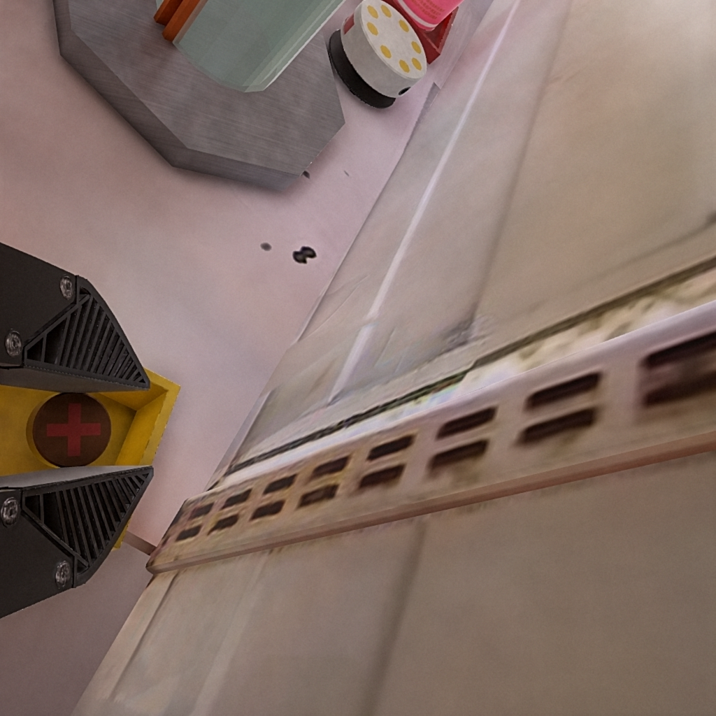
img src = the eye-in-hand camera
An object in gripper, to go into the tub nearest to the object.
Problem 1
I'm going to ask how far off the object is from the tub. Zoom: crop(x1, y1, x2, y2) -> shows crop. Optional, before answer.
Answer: crop(0, 280, 360, 640)
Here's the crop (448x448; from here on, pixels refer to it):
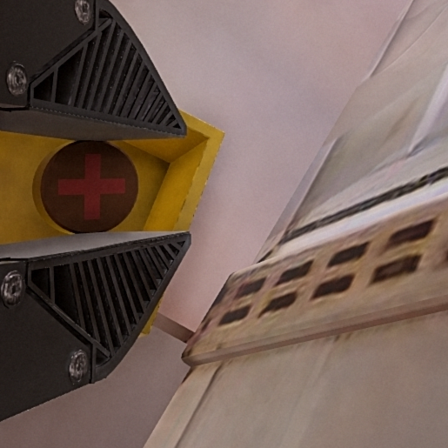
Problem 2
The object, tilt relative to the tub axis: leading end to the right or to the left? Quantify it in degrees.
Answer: Left, 5 degrees
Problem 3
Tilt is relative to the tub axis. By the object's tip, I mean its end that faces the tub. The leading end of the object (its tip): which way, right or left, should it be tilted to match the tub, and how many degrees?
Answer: Right, 5°
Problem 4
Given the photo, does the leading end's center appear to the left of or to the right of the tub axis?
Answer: Left
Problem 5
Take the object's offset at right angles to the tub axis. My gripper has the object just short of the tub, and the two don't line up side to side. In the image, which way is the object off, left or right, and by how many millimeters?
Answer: Left, 1.3 mm
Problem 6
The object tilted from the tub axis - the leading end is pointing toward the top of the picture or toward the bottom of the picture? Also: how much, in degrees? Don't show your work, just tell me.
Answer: Up, 12 degrees
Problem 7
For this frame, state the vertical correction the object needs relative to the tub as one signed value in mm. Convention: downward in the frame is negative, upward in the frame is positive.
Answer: +3.6 mm
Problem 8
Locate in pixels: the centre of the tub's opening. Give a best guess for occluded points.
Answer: (83, 179)
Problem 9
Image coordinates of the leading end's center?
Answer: (81, 187)
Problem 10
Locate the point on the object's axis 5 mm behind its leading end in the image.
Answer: (89, 186)
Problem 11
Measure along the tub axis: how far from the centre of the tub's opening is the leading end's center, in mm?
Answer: 4.4 mm
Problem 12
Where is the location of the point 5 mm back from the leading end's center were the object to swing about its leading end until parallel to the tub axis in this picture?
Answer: (88, 182)
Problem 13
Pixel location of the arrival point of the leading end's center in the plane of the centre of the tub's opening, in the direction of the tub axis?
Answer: (75, 191)
